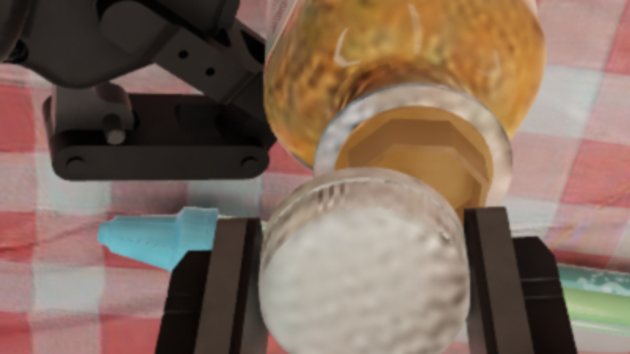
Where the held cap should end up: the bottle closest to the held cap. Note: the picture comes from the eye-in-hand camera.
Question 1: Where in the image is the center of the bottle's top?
(416, 203)
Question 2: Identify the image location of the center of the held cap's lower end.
(364, 255)
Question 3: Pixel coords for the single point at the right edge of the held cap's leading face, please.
(467, 248)
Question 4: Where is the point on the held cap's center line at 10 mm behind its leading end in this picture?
(364, 289)
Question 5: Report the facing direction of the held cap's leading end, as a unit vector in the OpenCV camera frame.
[-0.01, -0.56, 0.83]
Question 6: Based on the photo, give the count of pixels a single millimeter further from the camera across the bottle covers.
3.9
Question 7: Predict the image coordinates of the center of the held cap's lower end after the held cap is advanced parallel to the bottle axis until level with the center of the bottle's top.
(360, 155)
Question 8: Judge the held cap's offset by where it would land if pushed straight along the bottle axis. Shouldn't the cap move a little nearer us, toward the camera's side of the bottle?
No
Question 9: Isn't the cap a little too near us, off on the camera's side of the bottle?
Yes
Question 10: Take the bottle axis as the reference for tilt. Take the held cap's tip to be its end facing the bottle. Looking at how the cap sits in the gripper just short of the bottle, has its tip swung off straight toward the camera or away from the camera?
Its tip has swung 5° away from the camera.
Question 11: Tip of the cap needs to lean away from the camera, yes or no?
No
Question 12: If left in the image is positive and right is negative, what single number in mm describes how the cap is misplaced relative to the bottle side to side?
+11 mm
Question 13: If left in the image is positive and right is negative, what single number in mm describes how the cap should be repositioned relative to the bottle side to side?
-11 mm
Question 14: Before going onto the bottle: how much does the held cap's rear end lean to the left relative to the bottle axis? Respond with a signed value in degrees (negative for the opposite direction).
1
